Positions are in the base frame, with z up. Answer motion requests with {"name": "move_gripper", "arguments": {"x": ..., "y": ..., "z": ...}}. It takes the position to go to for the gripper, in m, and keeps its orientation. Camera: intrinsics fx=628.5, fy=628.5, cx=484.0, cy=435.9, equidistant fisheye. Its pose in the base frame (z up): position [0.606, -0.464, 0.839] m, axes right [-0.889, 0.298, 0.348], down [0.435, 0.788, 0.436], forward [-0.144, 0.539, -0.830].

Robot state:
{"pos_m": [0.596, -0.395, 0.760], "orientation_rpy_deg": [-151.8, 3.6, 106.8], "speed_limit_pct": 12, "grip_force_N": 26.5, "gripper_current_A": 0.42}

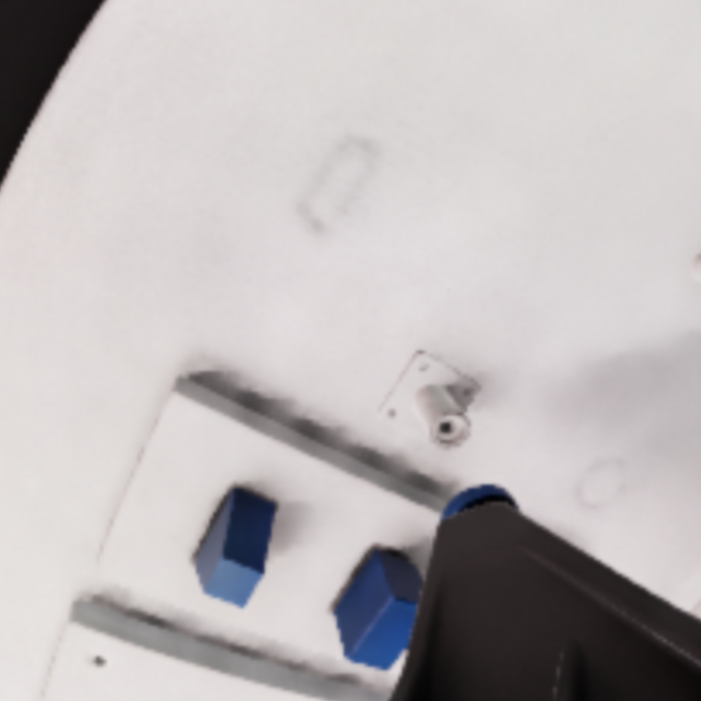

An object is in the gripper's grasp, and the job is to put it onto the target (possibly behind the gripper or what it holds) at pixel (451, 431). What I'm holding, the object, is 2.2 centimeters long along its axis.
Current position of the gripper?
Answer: [0.596, -0.395, 0.760]

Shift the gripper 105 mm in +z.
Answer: {"name": "move_gripper", "arguments": {"x": 0.596, "y": -0.395, "z": 0.865}}

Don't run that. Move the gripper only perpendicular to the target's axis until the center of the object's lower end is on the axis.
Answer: {"name": "move_gripper", "arguments": {"x": 0.592, "y": -0.400, "z": 0.760}}
